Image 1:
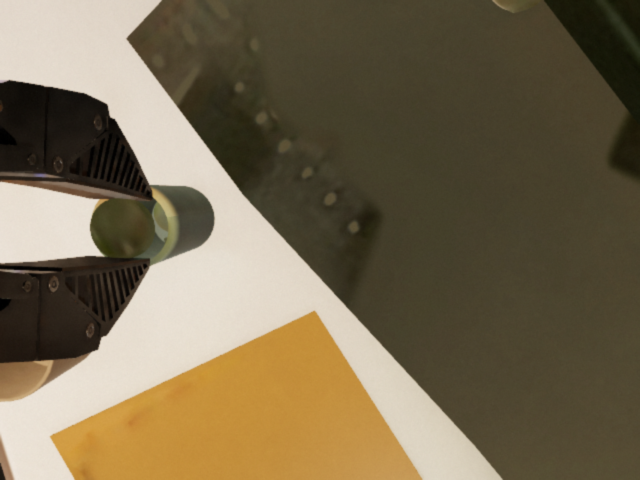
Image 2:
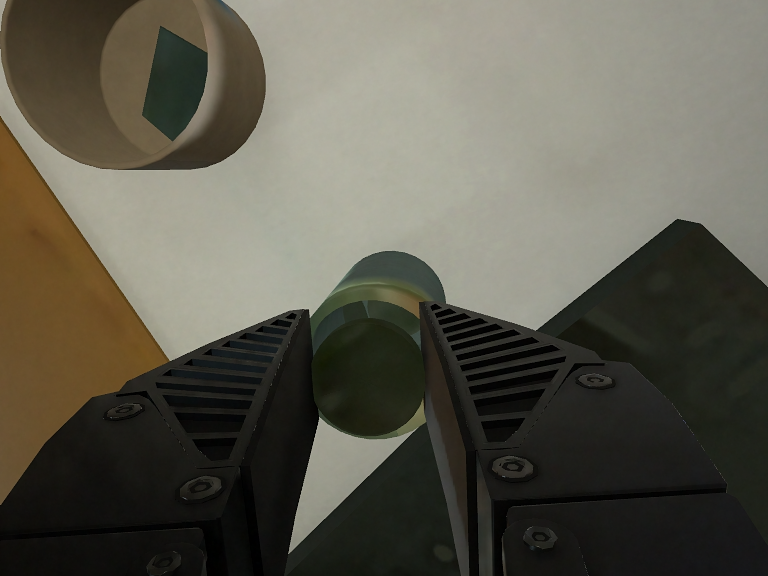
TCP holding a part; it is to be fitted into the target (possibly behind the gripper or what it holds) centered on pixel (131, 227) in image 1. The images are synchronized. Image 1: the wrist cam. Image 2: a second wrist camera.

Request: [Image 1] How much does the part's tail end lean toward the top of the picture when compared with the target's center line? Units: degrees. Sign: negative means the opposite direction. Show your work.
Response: Leading end at (126, 227)
10 mm back along its center line: (114, 230)
If it were straight, that would be at (115, 229)
The difference has a component of 0.1 px toward the bottom of the picture
At about 2.44 px/mm, that's 0.1 / 2.44 = 0.0 mm
Its tail end leans asin(0.0 / 10) = 0° that way
=> 0
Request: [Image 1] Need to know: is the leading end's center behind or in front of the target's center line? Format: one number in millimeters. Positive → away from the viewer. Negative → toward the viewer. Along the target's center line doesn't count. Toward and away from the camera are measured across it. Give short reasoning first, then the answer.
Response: Image 1: leading end at (126, 227), target at (131, 227)
Image 2: leading end at (370, 372), target at (372, 366)
Let g be the gap along the axis, d the offset away from image 1's camera, and s the offset downward in image 1
s ≈ 0.0 mm
In image 1 it looks 2.1 mm out along the axis: 0.43 g + 0.9 d = 2.1
In image 2 it looks 1.3 mm out along the axis: 0.35 g - 0.8 d + 0.48 s = 1.3
Solving: g = 4.3 mm, d = 0.3 mm
=> +0.3
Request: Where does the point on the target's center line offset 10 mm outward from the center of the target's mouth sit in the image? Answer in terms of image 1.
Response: (121, 228)
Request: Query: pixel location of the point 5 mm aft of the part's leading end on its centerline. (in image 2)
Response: (367, 379)
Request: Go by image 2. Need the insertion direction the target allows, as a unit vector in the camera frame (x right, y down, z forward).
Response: [0.08, -0.20, 0.98]
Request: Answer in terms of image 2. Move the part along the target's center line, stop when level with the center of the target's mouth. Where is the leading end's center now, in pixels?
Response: (372, 366)
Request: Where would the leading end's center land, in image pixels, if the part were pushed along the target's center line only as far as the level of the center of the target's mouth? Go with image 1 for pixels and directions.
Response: (131, 227)
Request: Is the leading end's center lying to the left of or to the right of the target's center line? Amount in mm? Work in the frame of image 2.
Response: Left, 0.1 mm
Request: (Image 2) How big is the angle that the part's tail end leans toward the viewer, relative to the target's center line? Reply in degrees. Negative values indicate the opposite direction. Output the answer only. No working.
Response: +2
